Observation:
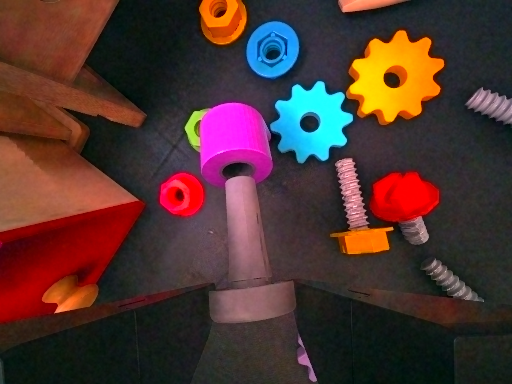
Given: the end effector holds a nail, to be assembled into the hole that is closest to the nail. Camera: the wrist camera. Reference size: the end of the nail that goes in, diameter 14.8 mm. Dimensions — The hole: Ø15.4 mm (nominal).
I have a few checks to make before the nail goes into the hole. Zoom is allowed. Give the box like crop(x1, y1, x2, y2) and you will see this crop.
crop(150, 150, 350, 350)
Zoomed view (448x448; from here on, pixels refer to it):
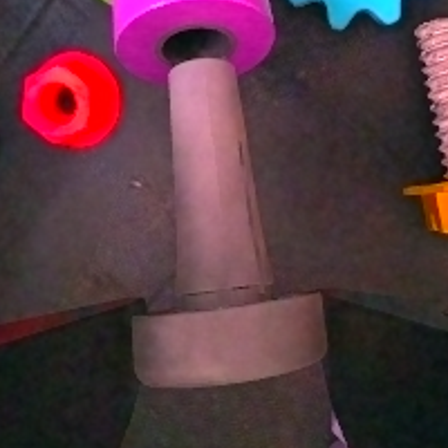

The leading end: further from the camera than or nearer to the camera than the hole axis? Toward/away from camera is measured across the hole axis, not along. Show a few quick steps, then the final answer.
Leading end at (202, 72), hole at (196, 48)
Gap along the axis ≈ 7.2 mm
Pushed straight in, it lands at (198, 43)
Its miss has a component of 4.4 px nearer to the camera
Scale that way ≈ 2.48 px/mm
Offset = 4.4 / 2.48 = 1.8 mm
Final answer: Nearer

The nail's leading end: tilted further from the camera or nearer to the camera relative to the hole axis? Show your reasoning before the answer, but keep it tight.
If it were straight, the nail would be seen about 60° from end-on
It's seen about 65° from end-on
Its rear end leans 65 - 60 = 5° further from the camera, so its leading end points nearer to the camera
Final answer: Nearer
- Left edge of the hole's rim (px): (161, 52)
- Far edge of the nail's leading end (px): (203, 85)
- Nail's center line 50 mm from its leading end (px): (230, 333)
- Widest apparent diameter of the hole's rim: 70 px
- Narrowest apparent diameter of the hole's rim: 37 px
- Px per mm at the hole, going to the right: 4.5
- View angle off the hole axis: 57 deg
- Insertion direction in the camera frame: [-0.14, -0.88, 0.45]
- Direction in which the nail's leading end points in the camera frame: [-0.12, -0.92, 0.37]
